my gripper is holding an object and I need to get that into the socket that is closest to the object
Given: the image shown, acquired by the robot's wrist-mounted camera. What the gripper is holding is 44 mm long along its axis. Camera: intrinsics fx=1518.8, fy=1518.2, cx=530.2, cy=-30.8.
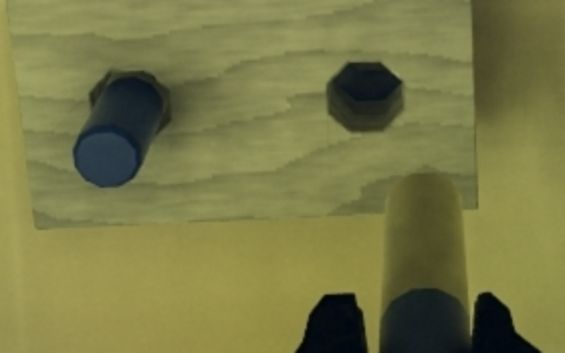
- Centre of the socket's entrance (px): [366, 97]
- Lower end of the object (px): [423, 206]
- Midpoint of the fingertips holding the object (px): [424, 339]
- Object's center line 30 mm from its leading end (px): [425, 344]
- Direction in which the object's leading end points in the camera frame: [-0.07, -0.29, 0.95]
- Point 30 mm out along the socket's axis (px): [356, 194]
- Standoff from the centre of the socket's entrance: 37.9 mm
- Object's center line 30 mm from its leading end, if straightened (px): [423, 348]
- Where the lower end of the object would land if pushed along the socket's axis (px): [424, 82]
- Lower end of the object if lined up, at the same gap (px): [353, 224]

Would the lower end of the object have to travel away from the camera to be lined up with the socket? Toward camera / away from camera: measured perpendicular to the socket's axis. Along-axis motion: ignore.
Yes

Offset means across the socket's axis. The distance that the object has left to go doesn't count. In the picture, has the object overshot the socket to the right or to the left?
It has overshot to the right.

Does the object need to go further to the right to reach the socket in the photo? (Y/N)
N

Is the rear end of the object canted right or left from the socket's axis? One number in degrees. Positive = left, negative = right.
0
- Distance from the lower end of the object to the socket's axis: 8.3 mm
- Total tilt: 1 degree
